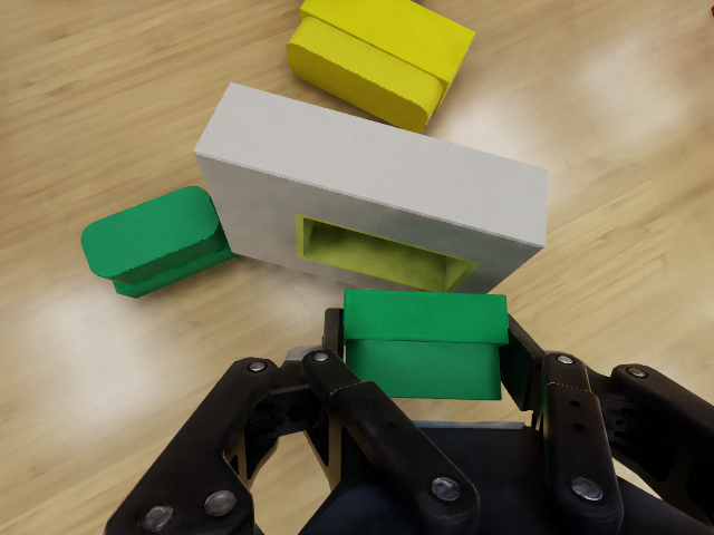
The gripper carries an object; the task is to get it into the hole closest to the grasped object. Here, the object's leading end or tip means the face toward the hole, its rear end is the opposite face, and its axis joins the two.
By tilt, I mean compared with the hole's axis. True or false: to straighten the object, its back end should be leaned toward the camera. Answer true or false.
true
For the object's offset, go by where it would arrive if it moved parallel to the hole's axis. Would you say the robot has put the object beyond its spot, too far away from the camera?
Yes
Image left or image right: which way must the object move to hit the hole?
Image left
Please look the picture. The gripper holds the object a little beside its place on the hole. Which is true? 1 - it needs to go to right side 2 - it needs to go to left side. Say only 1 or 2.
2
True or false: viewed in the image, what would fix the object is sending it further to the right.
False
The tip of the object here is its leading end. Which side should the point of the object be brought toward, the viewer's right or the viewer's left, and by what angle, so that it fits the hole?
The viewer's right, 11°
